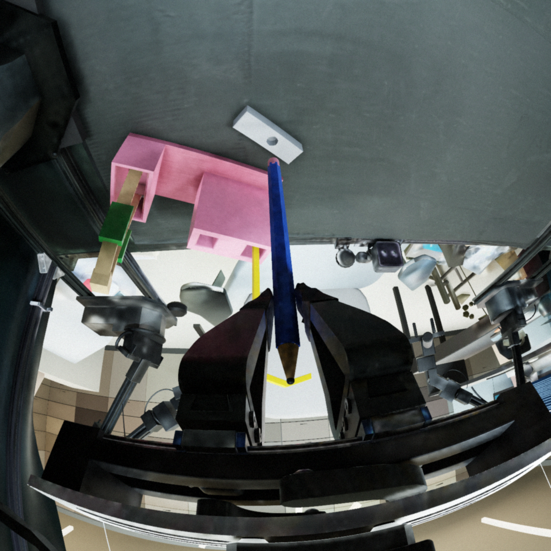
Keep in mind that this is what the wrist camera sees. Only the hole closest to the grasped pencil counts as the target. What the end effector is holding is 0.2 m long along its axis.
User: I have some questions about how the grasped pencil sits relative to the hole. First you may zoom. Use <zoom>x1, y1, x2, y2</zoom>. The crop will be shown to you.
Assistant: <zoom>210, 100, 310, 200</zoom>
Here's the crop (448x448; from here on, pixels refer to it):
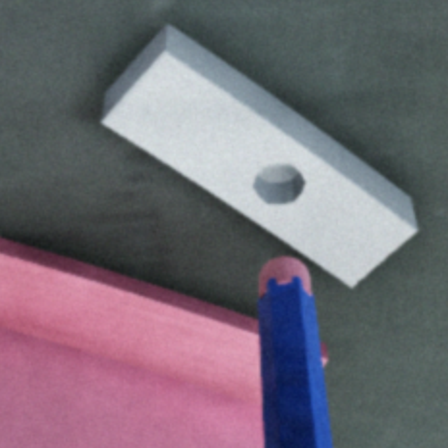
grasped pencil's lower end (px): (283, 276)
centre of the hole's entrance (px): (279, 184)
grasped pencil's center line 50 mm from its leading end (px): (294, 400)
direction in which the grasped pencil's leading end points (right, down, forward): [-0.04, -0.76, 0.65]
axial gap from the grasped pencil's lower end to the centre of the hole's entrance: 33.6 mm
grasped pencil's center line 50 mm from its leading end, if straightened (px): (295, 437)
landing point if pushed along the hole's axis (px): (277, 194)
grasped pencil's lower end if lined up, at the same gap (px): (285, 266)
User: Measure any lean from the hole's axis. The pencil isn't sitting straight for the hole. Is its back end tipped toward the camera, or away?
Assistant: Toward
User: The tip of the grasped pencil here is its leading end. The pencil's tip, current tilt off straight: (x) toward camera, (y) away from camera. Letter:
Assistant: y
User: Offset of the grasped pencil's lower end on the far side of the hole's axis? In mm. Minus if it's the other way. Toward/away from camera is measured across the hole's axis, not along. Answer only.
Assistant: +2.6
